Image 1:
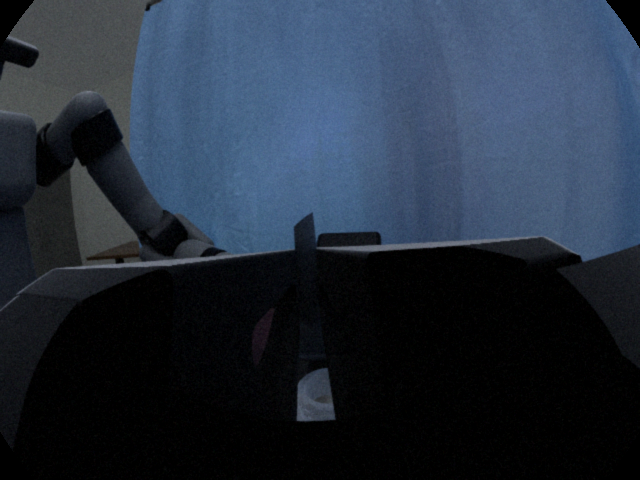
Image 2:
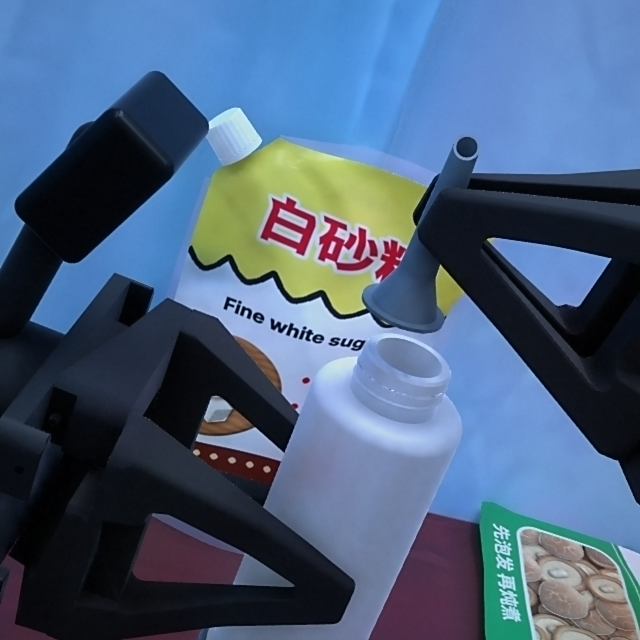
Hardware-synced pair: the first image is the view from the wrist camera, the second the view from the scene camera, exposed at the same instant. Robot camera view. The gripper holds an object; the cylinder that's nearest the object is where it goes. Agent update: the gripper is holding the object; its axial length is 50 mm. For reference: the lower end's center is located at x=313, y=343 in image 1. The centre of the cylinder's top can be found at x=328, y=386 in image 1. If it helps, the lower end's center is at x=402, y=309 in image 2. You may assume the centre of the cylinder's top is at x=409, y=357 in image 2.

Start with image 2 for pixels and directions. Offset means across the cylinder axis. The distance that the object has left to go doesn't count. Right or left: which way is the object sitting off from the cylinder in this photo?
left
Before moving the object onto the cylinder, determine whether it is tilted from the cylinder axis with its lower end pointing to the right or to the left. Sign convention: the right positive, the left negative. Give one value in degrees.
1
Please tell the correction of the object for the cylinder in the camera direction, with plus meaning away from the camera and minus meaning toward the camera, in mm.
+6.7 mm
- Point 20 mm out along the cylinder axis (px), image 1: x=325, y=345
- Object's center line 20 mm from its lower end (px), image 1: x=309, y=296
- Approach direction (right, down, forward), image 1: [0.07, 0.98, 0.20]
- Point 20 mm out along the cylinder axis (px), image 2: x=436, y=295
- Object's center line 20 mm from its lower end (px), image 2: x=428, y=243
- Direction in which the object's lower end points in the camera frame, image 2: [-0.31, 0.84, 0.45]
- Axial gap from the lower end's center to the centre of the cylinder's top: 15.5 mm
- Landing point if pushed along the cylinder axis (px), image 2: x=381, y=357
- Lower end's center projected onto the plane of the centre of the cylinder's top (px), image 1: x=316, y=373
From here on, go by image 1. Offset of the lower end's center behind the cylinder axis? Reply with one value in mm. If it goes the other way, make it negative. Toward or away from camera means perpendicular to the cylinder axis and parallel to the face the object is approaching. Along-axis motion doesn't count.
8.4
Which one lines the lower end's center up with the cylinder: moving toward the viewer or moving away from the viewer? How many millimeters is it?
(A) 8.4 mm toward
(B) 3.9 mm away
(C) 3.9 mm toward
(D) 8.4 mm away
A
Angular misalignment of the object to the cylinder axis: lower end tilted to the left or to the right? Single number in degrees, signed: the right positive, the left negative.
-1
